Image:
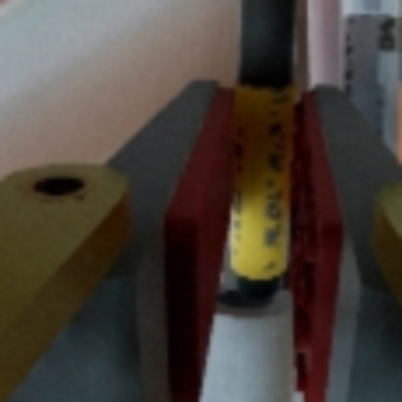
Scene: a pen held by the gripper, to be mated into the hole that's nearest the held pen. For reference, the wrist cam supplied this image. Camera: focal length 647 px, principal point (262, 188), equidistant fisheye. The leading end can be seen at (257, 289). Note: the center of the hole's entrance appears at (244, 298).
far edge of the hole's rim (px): (245, 289)
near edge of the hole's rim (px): (244, 308)
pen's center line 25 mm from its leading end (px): (262, 168)
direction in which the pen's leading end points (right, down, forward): [-0.04, 0.90, 0.43]
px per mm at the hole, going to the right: 5.3
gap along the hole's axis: 1.3 mm
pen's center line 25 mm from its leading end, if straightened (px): (262, 157)
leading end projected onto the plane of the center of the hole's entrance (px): (257, 296)
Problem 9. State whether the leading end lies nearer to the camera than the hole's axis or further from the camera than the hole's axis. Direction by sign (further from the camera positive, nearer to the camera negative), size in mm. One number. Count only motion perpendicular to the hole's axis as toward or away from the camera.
1.7
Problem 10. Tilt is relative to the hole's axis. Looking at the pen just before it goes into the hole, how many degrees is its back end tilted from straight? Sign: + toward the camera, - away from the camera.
+16.0°
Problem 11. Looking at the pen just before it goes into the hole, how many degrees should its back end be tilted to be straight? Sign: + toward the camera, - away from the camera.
-16.0°
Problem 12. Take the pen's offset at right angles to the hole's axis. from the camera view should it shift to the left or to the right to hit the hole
to the left
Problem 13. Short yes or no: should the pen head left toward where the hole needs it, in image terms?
Yes
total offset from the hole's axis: 2.9 mm
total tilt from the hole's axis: 16.0 deg
